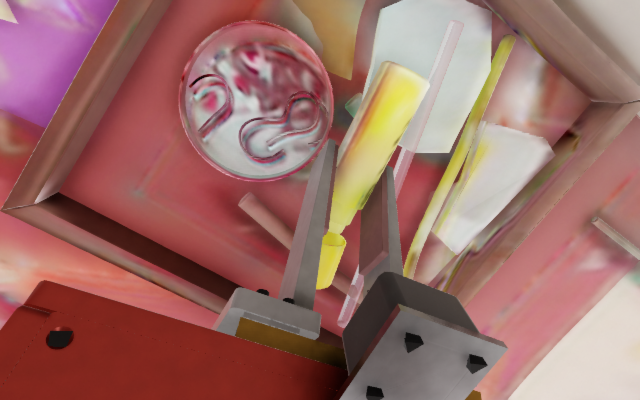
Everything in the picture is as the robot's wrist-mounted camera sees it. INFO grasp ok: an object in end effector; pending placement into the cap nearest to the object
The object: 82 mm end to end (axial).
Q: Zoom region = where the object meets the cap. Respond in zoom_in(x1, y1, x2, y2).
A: zoom_in(190, 40, 440, 290)
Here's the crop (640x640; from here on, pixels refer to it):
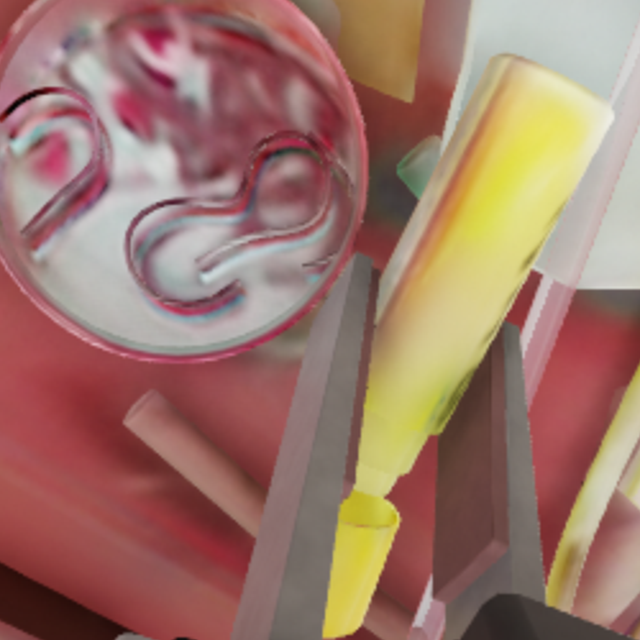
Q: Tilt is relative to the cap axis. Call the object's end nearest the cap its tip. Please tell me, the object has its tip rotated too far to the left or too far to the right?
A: Too far to the left.
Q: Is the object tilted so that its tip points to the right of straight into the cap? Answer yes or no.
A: no
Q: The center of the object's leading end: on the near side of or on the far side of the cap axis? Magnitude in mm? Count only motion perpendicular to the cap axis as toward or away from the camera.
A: 0 mm
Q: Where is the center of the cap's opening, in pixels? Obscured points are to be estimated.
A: [344, 500]
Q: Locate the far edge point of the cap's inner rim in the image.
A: [350, 483]
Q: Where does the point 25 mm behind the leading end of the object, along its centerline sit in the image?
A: [407, 363]
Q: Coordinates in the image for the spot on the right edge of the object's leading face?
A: [389, 491]
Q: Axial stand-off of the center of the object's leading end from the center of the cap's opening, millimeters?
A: 6 mm
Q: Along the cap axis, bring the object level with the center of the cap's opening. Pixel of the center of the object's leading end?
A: [341, 500]
